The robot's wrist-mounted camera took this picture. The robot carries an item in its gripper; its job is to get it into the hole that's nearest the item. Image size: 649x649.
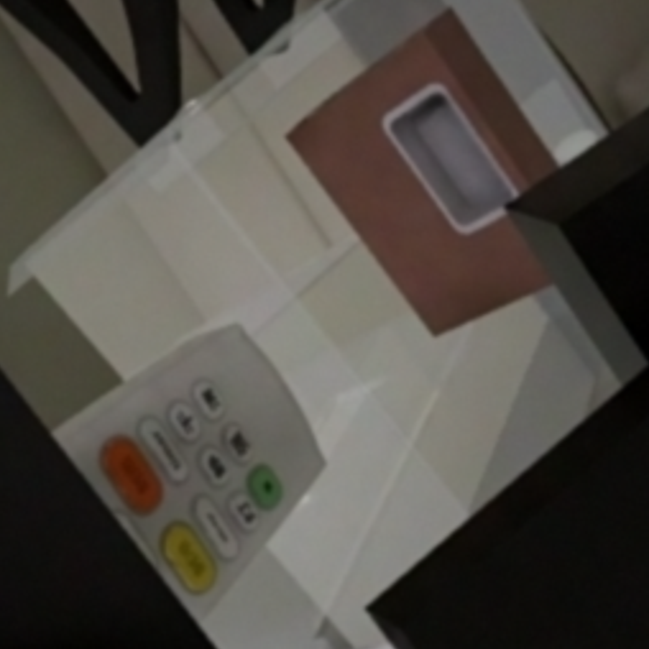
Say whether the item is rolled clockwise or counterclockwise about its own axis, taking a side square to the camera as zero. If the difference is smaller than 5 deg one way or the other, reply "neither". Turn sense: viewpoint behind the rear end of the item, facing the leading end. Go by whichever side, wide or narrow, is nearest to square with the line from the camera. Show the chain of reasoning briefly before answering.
Across its leading end, its midline runs from [234, 342] to [298, 443]
Square to the camera, that would run from [224, 348] to [309, 439]
So it's rolled about 19° clockwise
So: Clockwise

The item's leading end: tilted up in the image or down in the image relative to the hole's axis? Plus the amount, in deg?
Up, 5 deg

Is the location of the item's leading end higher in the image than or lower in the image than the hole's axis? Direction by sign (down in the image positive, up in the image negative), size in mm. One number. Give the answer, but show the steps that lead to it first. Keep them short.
Leading end at [267, 393], hole at [450, 161]
Gap along the axis ≈ 130.2 mm
Pushed straight in, it lands at [444, 157]
Its miss has a component of 2.7 px up in the image
Scale that way ≈ 2.99 px/mm
Offset = 2.7 / 2.99 = 0.9 mm
So: -0.9

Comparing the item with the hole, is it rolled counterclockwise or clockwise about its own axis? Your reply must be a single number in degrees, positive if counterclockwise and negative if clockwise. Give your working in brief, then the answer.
Across its leading end, its midline runs from [234, 342] to [298, 443]
Matched to the hole, that would run from [231, 343] to [301, 443]
So it's rolled about 5° clockwise
So: -5

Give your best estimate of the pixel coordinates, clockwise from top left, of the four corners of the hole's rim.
[386, 125], [440, 88], [516, 199], [460, 229]

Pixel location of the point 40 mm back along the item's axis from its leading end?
[147, 505]

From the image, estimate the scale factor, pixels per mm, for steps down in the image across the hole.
3.0

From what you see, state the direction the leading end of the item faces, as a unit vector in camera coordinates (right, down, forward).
[0.65, -0.56, 0.51]

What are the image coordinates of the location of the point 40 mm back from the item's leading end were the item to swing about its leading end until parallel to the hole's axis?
[179, 510]

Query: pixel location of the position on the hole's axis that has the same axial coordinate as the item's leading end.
[275, 400]

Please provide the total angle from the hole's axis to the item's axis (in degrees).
12 deg
